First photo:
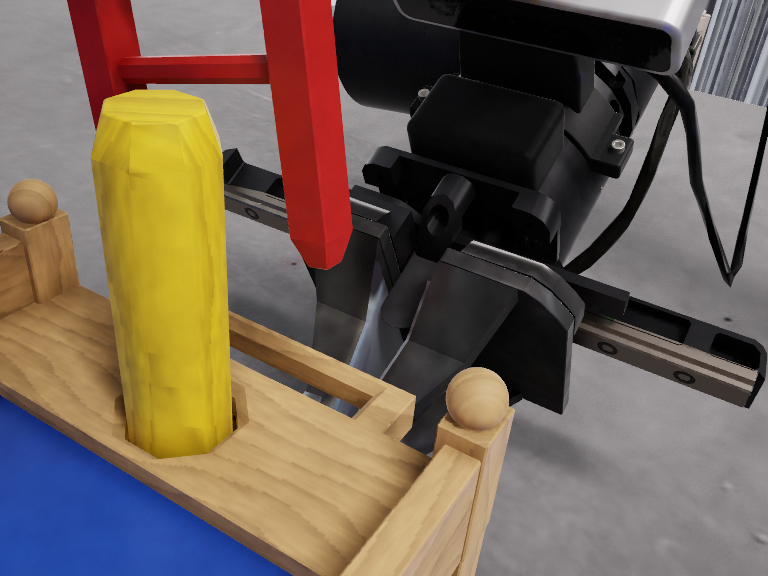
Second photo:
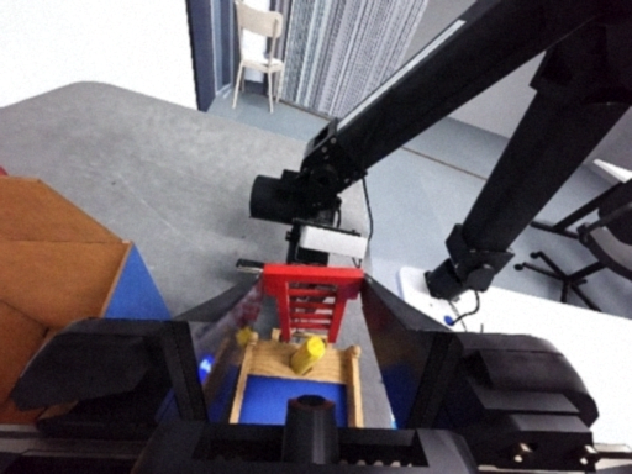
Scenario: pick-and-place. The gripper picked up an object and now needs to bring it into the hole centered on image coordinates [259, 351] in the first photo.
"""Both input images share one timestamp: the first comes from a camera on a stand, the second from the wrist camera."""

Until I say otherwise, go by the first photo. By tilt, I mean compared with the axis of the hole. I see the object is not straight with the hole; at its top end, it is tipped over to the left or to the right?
It is tipped to the left.
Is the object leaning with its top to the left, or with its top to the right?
Top to the left
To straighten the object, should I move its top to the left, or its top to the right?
Top to the right
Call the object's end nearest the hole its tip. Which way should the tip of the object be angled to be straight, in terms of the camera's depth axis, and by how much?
Away from the camera, 11°
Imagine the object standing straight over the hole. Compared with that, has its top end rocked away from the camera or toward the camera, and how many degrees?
Away from the camera, 11 degrees.
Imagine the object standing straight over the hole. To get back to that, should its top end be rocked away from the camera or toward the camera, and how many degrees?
Toward the camera, 11 degrees.
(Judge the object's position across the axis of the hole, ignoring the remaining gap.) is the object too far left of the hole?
yes
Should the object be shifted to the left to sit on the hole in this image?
No
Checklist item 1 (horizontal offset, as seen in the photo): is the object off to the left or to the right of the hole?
Left
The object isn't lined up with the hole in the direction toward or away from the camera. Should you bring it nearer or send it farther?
Farther
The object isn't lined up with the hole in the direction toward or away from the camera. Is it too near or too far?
Too near
